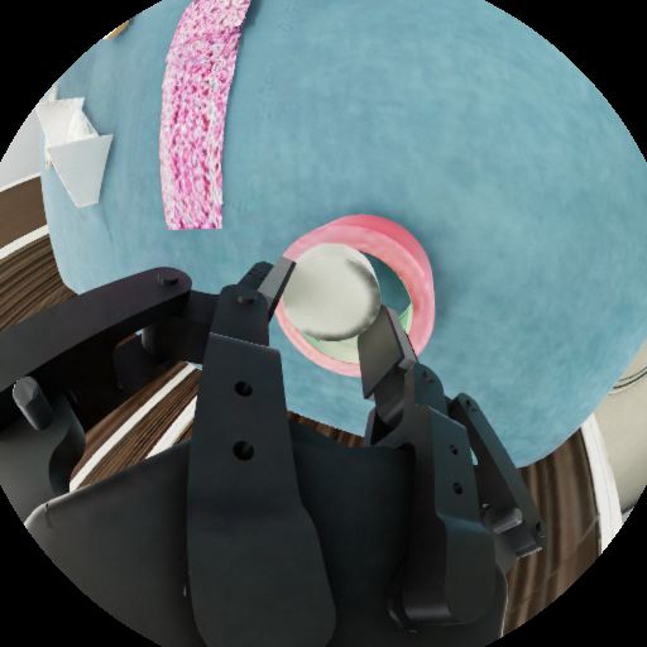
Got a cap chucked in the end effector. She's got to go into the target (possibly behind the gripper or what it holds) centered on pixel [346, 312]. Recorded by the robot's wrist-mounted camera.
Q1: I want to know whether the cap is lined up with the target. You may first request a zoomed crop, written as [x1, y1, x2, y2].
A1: [160, 30, 490, 360]
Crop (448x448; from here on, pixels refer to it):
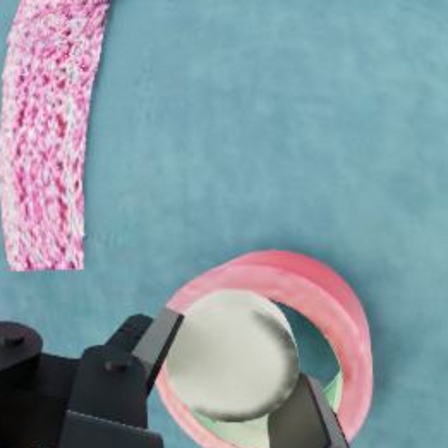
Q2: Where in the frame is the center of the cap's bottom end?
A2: (233, 345)
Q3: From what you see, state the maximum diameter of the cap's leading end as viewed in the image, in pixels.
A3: 117 px
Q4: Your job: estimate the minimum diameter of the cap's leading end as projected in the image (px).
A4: 105 px
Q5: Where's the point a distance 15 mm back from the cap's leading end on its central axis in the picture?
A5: (232, 365)
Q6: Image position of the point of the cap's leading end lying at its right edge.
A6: (292, 347)
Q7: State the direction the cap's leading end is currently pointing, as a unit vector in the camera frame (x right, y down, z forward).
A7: [0.06, -0.56, 0.83]
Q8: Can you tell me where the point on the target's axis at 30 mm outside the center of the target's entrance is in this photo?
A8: (228, 424)
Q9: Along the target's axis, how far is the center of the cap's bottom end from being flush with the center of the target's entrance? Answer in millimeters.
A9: 17.8 mm
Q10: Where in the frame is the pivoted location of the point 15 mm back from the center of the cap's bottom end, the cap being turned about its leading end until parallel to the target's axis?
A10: (218, 363)
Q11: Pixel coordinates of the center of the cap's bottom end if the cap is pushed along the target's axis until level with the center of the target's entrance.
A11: (248, 327)
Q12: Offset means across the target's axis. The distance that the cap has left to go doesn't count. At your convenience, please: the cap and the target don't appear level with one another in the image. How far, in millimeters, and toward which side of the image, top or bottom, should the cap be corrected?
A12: Toward the bottom, 24.9 mm
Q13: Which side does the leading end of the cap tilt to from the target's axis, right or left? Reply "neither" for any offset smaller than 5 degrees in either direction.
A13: left
